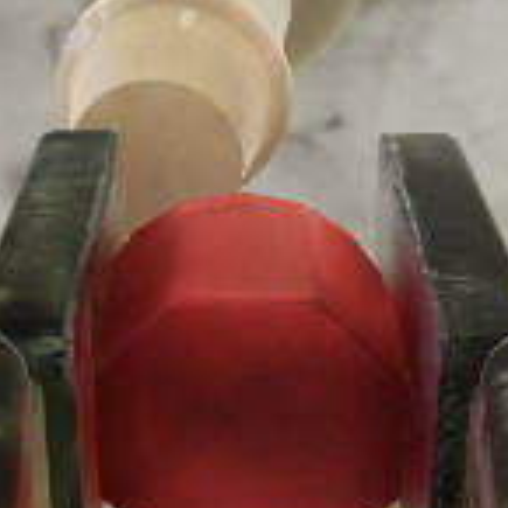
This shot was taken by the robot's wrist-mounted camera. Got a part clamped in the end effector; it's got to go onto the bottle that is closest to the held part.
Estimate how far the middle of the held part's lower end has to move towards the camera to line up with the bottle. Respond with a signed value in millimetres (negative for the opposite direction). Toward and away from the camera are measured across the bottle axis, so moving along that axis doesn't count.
0
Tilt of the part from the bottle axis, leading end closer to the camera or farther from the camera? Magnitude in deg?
2° closer
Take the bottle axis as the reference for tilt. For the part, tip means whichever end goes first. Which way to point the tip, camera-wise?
Away from the camera.
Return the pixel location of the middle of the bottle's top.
[154, 163]
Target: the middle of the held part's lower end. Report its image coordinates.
[242, 324]
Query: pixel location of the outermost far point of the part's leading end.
[219, 446]
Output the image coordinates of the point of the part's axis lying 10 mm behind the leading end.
[244, 399]
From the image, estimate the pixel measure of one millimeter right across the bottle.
10.1
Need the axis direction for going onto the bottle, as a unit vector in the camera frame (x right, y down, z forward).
[0.10, -0.34, 0.94]
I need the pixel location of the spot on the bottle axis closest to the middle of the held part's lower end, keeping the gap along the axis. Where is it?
[120, 299]
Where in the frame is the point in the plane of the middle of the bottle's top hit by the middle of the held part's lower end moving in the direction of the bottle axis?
[254, 183]
